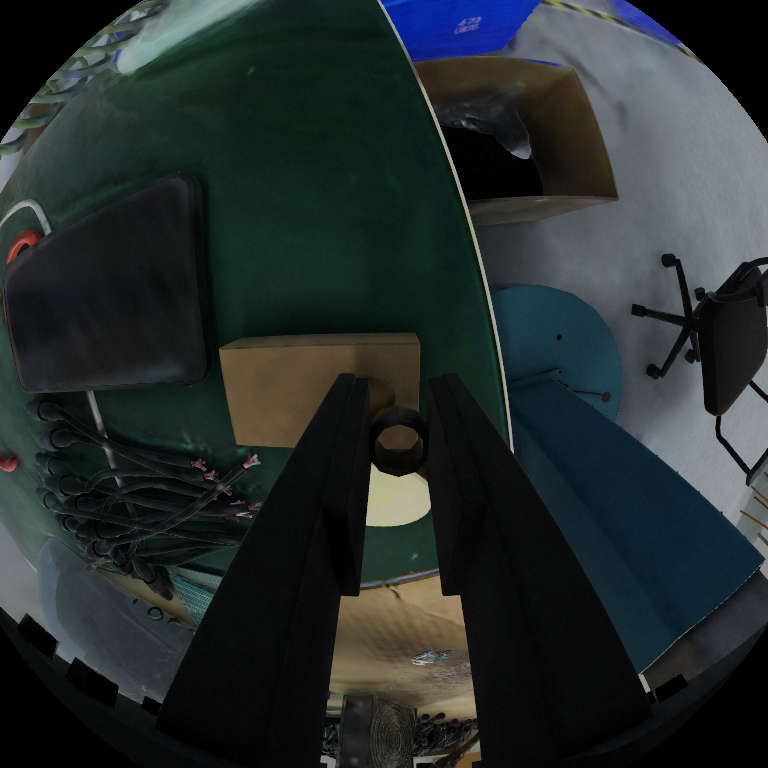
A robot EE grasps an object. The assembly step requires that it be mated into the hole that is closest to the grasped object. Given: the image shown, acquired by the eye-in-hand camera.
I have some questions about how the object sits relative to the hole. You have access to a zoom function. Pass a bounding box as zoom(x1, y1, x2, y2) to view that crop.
zoom(290, 300, 480, 490)
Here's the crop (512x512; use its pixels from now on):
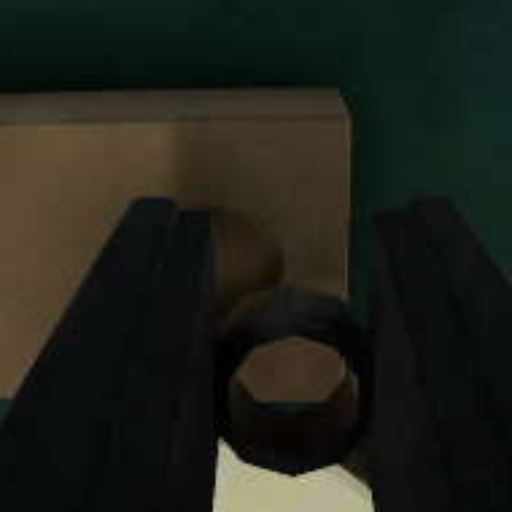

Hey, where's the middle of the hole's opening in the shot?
[206, 276]

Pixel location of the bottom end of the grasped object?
[291, 357]

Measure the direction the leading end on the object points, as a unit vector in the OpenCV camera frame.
[0.03, -0.17, 0.98]

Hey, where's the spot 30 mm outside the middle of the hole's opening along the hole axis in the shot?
[181, 430]

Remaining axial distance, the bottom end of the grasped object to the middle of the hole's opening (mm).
12.0 mm

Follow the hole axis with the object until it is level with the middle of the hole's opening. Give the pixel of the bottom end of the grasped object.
[288, 305]

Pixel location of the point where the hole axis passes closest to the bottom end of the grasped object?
[198, 326]

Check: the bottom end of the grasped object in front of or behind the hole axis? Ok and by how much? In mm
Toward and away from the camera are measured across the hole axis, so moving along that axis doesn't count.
2.9 mm behind

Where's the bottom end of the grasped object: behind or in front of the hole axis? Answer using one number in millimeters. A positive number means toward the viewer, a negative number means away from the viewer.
-2.9

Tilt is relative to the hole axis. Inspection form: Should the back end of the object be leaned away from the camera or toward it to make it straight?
The back end should be leaned 9° away from the camera.

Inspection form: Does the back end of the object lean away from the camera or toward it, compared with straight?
The back end leans 9° toward the camera.
